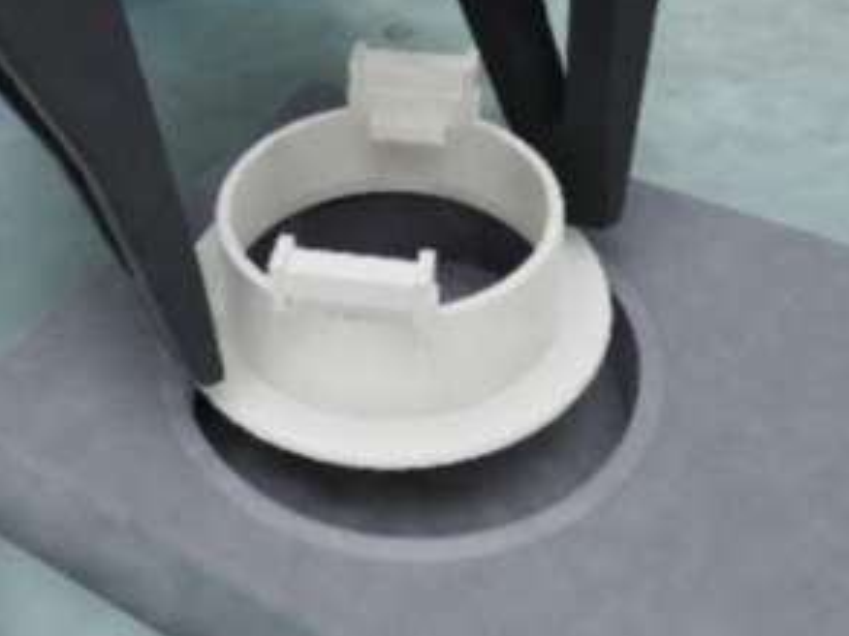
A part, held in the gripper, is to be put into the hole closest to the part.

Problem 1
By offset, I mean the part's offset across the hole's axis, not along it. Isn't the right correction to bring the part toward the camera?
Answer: Yes
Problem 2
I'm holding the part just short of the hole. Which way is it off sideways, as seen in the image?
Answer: Left.
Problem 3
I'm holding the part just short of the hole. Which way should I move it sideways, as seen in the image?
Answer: Right.
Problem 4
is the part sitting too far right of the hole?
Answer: no
